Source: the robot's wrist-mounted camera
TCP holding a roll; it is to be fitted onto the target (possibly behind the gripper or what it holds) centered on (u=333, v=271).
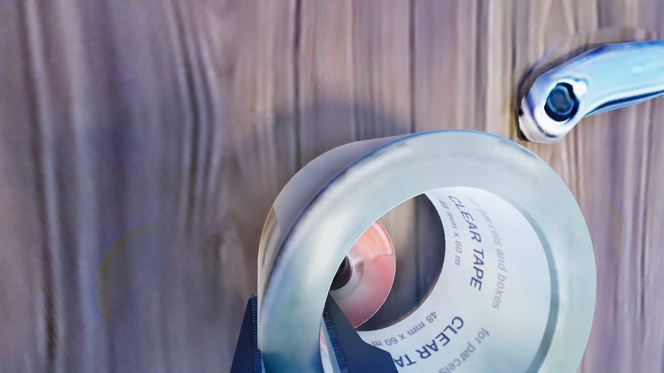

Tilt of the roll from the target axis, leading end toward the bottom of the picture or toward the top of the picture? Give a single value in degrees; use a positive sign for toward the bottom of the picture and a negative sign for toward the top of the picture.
-1
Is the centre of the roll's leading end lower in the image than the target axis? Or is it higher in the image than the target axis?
Higher
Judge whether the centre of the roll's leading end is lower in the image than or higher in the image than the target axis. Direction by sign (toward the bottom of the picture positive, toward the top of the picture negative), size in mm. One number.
-8
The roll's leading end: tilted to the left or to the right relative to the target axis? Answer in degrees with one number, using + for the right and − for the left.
-1
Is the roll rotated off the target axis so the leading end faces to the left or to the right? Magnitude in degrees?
1° left
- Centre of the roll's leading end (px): (374, 254)
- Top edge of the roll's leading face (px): (376, 139)
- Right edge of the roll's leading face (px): (472, 247)
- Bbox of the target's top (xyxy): [264, 204, 396, 335]
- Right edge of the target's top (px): (396, 266)
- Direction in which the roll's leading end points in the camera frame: [-0.23, -0.10, 0.97]
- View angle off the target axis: 24°
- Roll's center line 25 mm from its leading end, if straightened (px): (395, 272)
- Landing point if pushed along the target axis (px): (372, 253)
